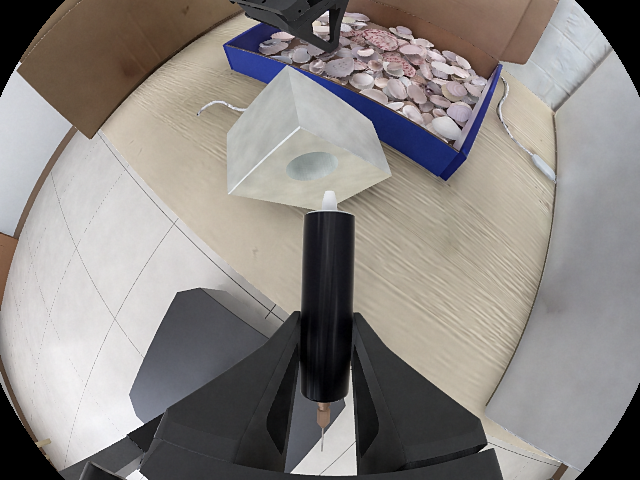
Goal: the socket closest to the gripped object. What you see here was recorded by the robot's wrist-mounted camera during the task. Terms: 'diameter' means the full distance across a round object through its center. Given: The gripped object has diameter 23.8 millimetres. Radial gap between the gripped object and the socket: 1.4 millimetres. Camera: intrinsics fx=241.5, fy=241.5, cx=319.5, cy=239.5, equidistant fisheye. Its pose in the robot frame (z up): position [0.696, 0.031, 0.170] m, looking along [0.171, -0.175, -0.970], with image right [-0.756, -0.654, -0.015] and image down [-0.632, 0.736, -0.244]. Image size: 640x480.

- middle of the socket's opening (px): x=312, y=167
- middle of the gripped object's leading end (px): x=329, y=192
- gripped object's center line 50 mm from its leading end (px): x=327, y=300
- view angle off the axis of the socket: 58.7°
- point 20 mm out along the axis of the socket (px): x=319, y=203
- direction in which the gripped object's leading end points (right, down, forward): [0.02, -1.00, 0.10]
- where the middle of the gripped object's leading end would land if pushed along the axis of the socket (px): x=323, y=163
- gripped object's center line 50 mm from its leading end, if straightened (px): x=353, y=299
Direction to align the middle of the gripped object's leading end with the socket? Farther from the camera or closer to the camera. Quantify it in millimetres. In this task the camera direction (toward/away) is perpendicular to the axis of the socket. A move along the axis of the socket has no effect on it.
farther, 1.4 mm
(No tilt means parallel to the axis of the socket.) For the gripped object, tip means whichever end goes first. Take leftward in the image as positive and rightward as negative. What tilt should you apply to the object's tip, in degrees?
13.0°
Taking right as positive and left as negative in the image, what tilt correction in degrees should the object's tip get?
-13.0°
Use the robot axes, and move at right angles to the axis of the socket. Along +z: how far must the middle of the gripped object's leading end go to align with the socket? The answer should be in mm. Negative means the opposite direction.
-1.9
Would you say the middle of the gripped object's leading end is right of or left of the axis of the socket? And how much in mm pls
right, 5.6 mm
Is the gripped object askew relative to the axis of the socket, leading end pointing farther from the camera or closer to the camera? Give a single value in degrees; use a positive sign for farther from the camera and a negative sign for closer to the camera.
-7.6
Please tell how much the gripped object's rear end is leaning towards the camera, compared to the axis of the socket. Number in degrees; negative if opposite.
-7.6
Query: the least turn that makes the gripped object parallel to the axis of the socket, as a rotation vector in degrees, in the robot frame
[5, 7, 12]
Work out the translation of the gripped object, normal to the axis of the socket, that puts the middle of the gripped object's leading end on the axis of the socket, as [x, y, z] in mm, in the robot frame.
[3.4, 4.3, -1.9]
